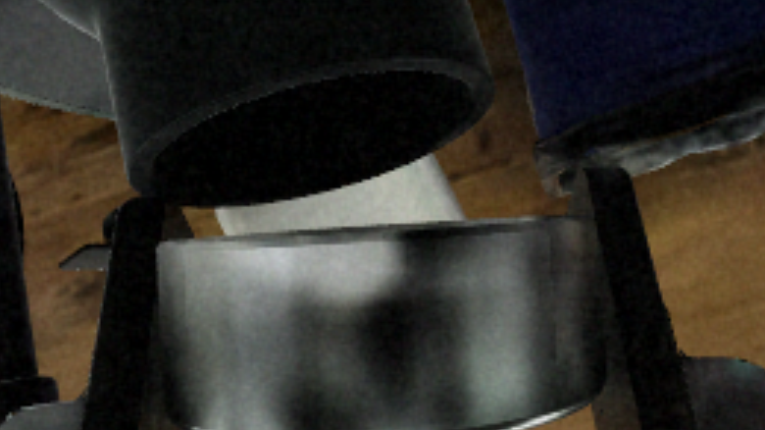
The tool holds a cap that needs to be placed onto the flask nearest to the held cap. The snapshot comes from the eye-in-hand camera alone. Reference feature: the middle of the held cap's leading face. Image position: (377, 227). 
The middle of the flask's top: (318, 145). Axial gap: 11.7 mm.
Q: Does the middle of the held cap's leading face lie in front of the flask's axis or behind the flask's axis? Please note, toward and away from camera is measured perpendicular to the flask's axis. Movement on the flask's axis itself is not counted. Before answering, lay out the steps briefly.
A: Leading end at (377, 227), flask at (318, 145)
Gap along the axis ≈ 11.7 mm
Pushed straight on, it lands at (355, 146)
Its miss has a component of 10.0 px away from the viewer
Scale that way ≈ 2.28 px/mm
Offset = 10.0 / 2.28 = 4.4 mm
So: behind
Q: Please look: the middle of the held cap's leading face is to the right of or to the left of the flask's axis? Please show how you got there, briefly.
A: Leading end at (377, 227), flask at (318, 145)
Gap along the axis ≈ 11.7 mm
Pushed straight on, it lands at (355, 146)
Its miss has a component of 35.4 px to the right
Scale that way ≈ 7.48 px/mm
Offset = 35.4 / 7.48 = 4.7 mm
So: right
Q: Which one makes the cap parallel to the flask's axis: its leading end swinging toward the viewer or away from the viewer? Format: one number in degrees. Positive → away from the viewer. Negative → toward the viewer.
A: 13
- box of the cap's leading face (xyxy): [157, 214, 594, 242]
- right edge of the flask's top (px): (497, 98)
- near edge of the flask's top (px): (294, 75)
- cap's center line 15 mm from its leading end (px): (384, 341)
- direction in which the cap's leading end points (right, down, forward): [-0.06, -1.00, 0.05]
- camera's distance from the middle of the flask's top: 11.0 cm
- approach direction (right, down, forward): [-0.27, -0.93, 0.26]
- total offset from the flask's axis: 6.5 mm
